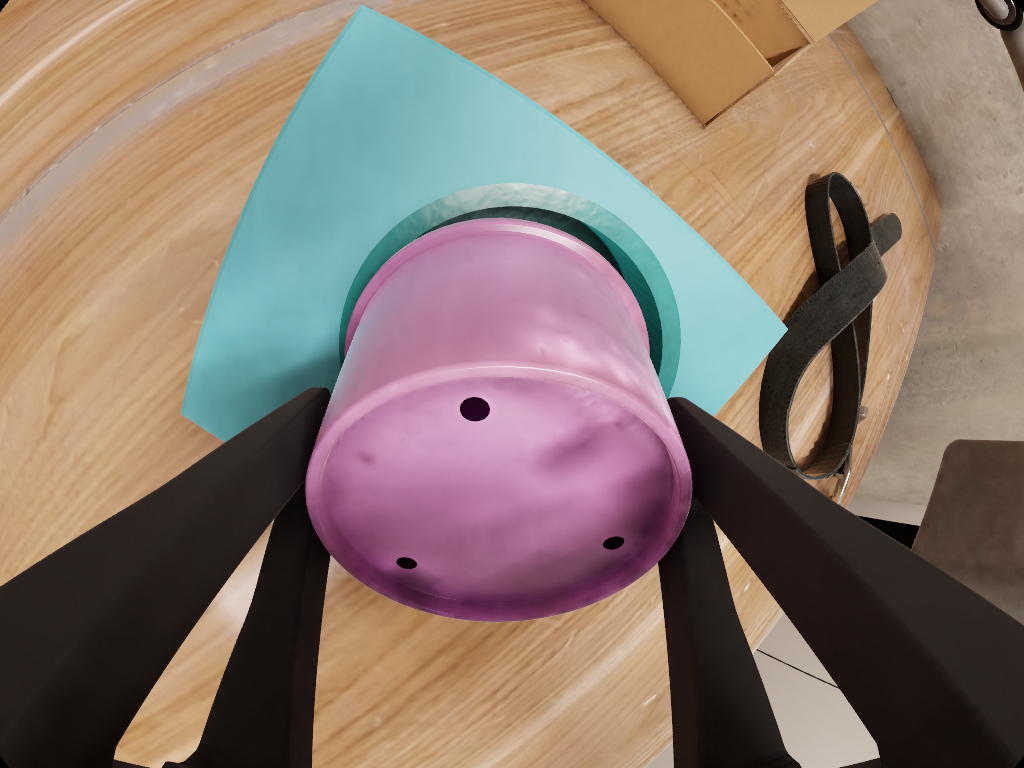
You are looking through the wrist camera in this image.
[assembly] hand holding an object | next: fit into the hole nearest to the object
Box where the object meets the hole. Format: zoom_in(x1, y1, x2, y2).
zoom_in(200, 120, 720, 640)
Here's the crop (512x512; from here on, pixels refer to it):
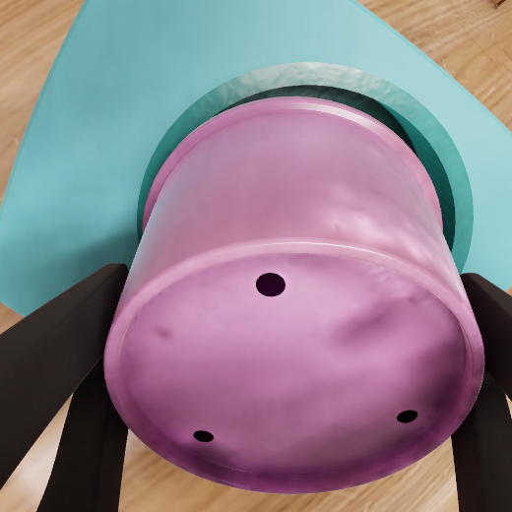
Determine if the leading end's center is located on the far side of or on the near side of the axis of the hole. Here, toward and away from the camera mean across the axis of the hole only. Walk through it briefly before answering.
Leading end at (292, 245), hole at (307, 242)
Gap along the axis ≈ 3.9 mm
Pushed straight in, it lands at (292, 237)
Its miss has a component of 6.0 px to the near side
Scale that way ≈ 4.31 px/mm
Offset = 6.0 / 4.31 = 1.4 mm
Answer: near side
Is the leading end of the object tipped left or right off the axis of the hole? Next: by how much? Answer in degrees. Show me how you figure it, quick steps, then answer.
Leading end at (292, 245)
30 mm back along its center line: (294, 350)
If it were straight, that would be at (296, 337)
The difference has a component of 3.8 px left
At about 6.99 px/mm, that's 3.8 / 6.99 = 0.5 mm
Its back end leans asin(0.5 / 30) = 1° that way, so its leading end points right
Answer: right, 1°
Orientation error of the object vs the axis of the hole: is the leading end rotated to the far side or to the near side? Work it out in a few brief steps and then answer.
If it were straight, the object would be seen about 26° from end-on
It's seen about 30° from end-on
Its back end leans 30 - 26 = 4° to the far side, so its leading end points to the near side
Answer: near side
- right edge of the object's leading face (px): (437, 236)
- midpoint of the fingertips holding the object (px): (293, 297)
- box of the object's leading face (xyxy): [147, 95, 438, 352]
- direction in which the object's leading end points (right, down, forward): [-0.03, -0.53, 0.84]
